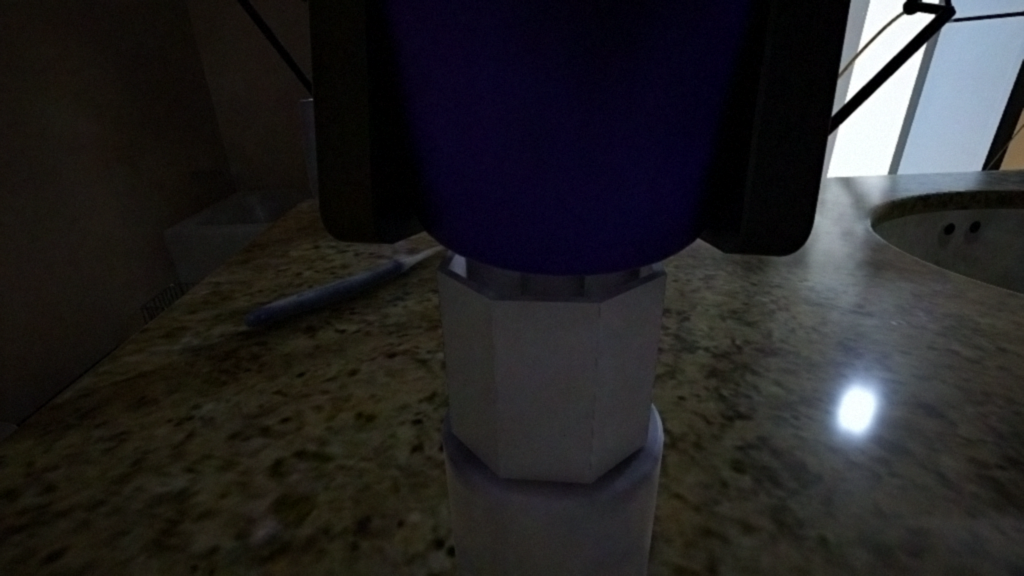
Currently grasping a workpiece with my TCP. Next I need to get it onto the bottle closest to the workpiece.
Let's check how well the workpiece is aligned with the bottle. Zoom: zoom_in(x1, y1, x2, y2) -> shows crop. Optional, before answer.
zoom_in(410, 0, 860, 450)
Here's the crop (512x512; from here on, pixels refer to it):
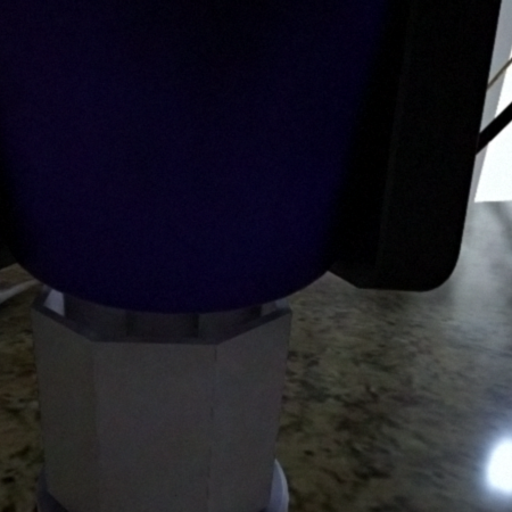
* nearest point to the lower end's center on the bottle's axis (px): (161, 232)
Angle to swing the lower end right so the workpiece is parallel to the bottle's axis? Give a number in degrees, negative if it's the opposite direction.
+1.4
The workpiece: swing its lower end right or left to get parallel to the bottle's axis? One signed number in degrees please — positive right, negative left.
+1.4
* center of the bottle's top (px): (161, 289)
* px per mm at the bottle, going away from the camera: 2.9
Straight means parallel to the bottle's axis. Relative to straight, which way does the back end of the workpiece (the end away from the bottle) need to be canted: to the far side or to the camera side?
Far side
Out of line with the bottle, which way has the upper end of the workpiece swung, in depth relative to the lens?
Toward the lens
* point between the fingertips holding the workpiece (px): (163, 275)
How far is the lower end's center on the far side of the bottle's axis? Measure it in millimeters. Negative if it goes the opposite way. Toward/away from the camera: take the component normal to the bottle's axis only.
-1.6
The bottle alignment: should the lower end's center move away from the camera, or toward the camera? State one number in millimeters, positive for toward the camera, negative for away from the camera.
-1.6
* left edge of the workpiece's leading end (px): (12, 232)
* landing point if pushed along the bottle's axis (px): (168, 294)
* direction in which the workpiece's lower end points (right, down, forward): [0.01, 0.82, 0.57]
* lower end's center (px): (169, 235)
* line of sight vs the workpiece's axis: 64.6°
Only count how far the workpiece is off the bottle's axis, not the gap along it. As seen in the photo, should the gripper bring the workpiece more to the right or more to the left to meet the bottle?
It should bring it more to the left.
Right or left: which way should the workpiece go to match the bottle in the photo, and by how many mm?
Left, 0.9 mm
